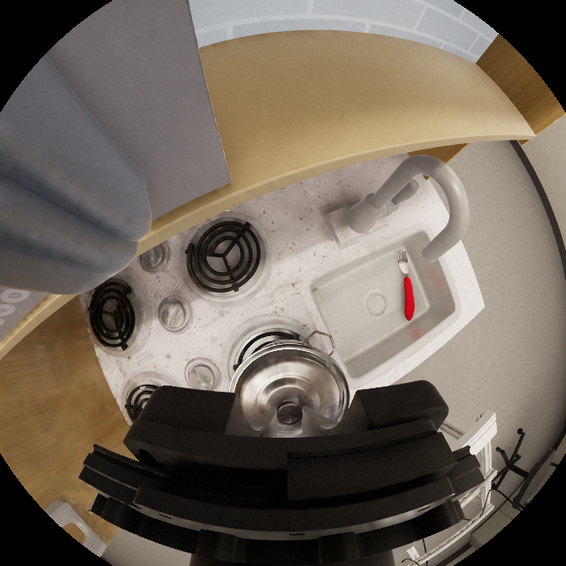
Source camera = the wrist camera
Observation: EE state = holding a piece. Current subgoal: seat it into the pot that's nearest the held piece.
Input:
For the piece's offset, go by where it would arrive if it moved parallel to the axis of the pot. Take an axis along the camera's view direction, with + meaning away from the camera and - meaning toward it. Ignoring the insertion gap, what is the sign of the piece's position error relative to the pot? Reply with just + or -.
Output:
-

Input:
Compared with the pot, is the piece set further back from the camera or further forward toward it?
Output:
Further forward

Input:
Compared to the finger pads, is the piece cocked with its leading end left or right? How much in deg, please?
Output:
0°

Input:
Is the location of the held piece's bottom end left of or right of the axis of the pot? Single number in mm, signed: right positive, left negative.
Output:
-2.7

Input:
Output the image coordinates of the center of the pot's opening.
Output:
(287, 381)

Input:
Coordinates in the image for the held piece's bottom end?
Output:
(289, 401)

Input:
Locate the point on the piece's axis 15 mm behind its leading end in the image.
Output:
(289, 410)

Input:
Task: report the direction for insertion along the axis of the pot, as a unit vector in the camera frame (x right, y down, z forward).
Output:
[-0.06, 0.12, 0.99]

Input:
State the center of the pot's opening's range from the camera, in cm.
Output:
27.2 cm

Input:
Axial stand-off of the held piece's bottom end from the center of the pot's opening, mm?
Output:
Unclear from this far: about 94 to 122 mm. A closer look would settle it.

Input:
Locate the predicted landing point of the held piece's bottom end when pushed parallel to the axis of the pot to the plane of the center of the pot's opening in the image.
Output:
(282, 369)
